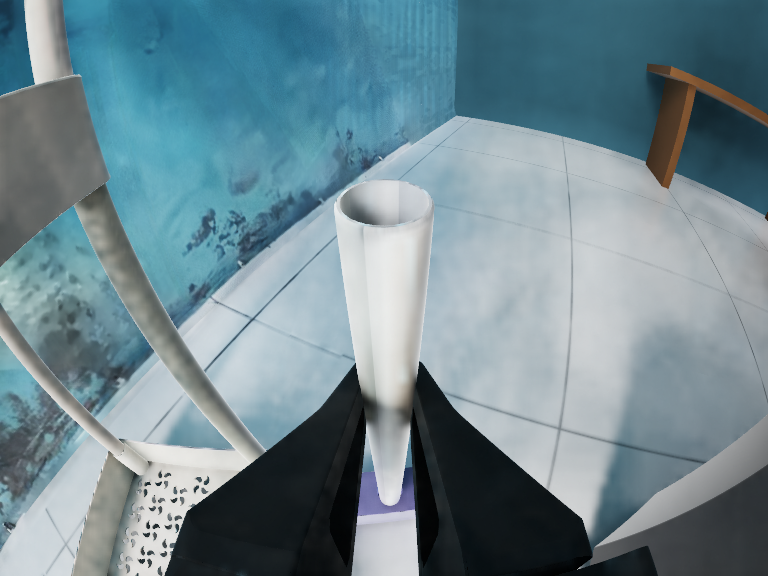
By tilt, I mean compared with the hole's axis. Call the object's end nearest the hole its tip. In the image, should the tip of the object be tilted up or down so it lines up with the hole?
down
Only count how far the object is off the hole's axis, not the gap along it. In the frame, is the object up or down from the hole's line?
It's down from the line in the frame.
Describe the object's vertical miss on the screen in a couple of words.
Too far down
